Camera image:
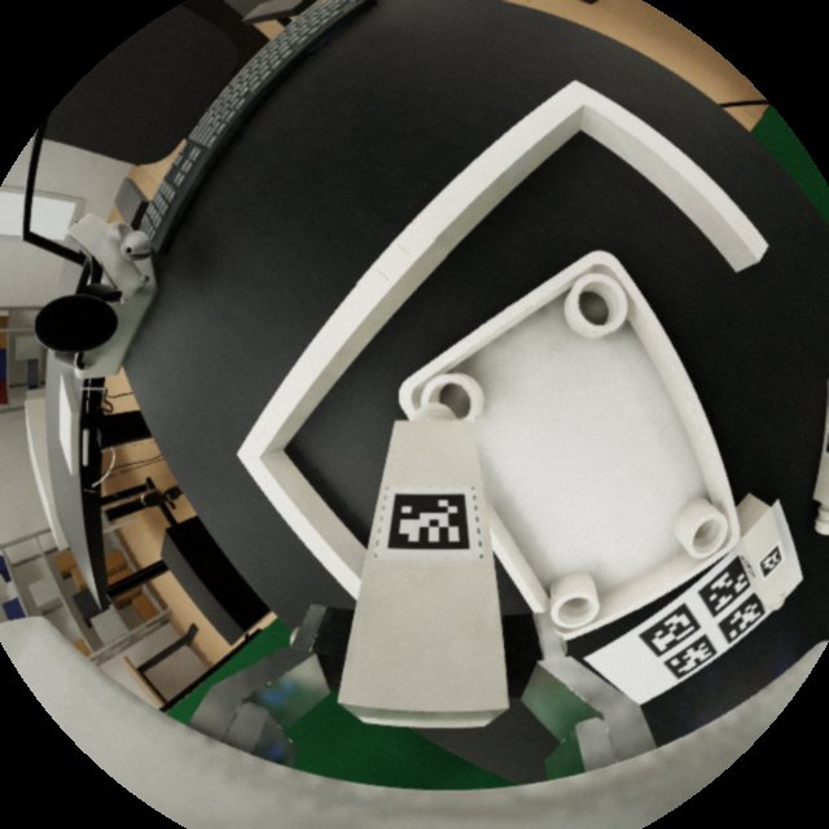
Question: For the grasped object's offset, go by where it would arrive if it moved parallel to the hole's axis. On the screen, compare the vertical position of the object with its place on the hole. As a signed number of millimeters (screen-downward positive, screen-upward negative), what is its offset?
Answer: +5.2 mm

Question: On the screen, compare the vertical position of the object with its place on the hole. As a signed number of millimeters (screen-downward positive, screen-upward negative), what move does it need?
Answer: -5.2 mm

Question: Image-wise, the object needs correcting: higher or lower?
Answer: Higher

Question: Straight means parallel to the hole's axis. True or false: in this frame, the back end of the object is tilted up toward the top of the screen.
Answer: False

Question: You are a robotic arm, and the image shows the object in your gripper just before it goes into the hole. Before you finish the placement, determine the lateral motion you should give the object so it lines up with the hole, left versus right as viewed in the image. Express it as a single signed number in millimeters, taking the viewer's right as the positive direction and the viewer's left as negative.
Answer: +1.7 mm

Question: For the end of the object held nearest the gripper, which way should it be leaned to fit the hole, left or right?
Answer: left
